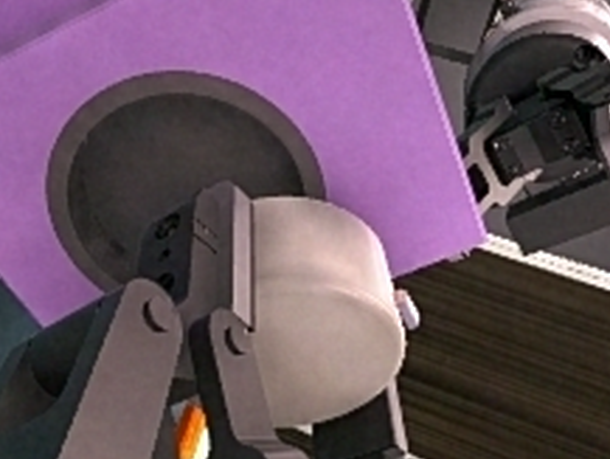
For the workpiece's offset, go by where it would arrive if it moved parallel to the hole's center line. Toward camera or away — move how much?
12.4 mm toward the camera.
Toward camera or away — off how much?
12.4 mm away from the camera.
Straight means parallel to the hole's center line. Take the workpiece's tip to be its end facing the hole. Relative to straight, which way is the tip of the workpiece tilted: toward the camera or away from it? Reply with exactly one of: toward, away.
toward
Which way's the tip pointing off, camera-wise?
Toward the camera.
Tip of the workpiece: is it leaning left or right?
Left.
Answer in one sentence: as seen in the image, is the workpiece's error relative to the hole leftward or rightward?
Its error is rightward.
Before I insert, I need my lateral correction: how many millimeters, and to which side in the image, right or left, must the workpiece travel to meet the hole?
23.9 mm, left
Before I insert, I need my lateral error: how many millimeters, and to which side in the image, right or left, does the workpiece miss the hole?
23.9 mm, right
